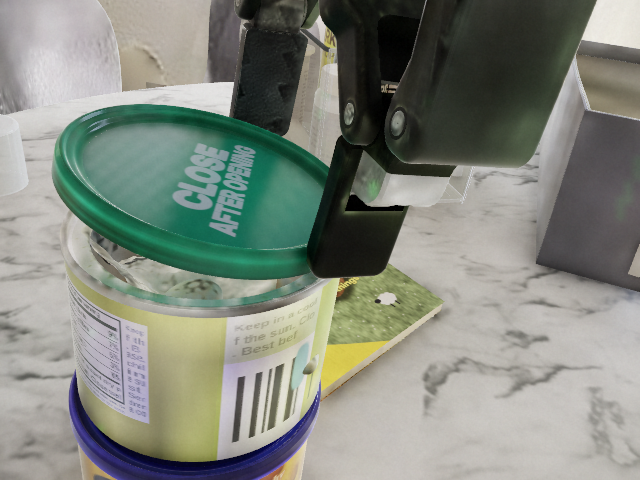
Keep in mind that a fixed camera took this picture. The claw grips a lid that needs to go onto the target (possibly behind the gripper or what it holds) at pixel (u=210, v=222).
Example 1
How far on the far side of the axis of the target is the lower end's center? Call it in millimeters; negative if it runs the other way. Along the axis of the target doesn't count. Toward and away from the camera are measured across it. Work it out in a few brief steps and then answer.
Lower end at (211, 189), target at (210, 222)
Gap along the axis ≈ 10.5 mm
Pushed straight on, it lands at (211, 220)
Its miss has a component of 2.2 px to the far side
Scale that way ≈ 1.62 px/mm
Offset = 2.2 / 1.62 = 1.4 mm
Final answer: 1.4
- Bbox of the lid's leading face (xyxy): [52, 124, 349, 280]
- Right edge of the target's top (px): (347, 226)
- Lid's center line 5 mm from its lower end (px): (215, 175)
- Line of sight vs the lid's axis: 63 degrees
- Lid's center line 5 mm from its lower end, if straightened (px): (212, 174)
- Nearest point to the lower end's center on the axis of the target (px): (211, 191)
